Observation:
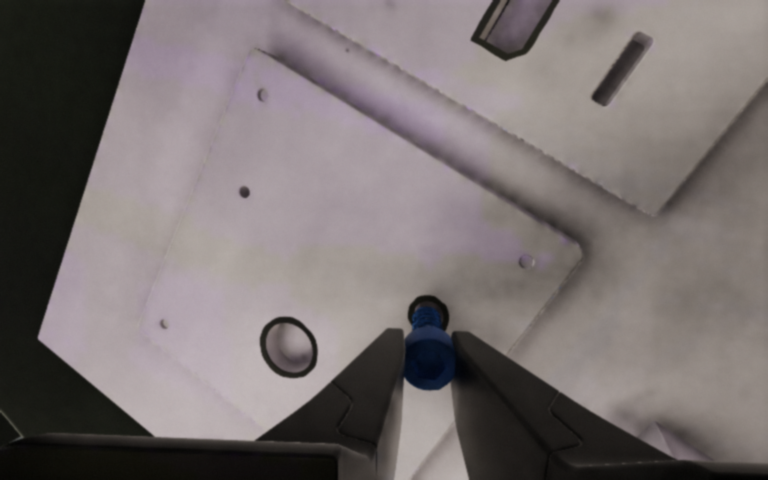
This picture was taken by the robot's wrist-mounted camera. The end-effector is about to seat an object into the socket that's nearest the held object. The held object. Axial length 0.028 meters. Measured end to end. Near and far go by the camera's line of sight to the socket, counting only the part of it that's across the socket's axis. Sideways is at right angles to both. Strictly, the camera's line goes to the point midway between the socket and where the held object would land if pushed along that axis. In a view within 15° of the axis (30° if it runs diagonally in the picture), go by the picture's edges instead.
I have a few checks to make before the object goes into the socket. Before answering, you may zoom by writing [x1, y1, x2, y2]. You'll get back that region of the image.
[360, 270, 460, 370]
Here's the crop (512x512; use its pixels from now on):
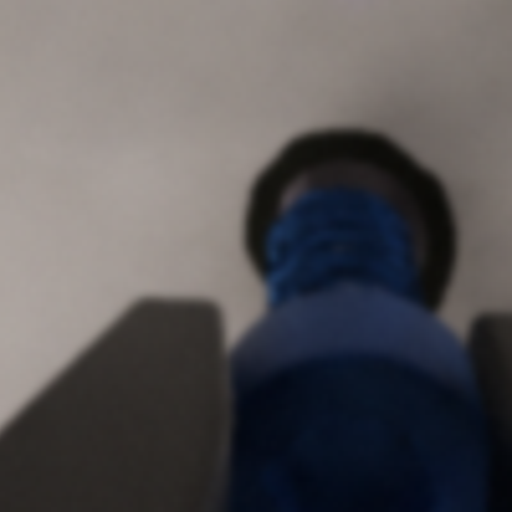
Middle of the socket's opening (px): (349, 236)
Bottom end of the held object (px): (340, 252)
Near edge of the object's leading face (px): (374, 190)
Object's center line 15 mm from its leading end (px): (347, 366)
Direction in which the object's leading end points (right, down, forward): [0.07, -0.20, 0.98]
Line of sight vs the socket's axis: 23°
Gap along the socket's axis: 2.0 mm
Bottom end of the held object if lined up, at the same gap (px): (342, 248)
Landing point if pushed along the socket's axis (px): (347, 240)
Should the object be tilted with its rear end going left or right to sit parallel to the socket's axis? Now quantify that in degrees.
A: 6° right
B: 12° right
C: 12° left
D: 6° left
C
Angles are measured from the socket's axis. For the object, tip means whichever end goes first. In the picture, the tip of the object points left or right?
left
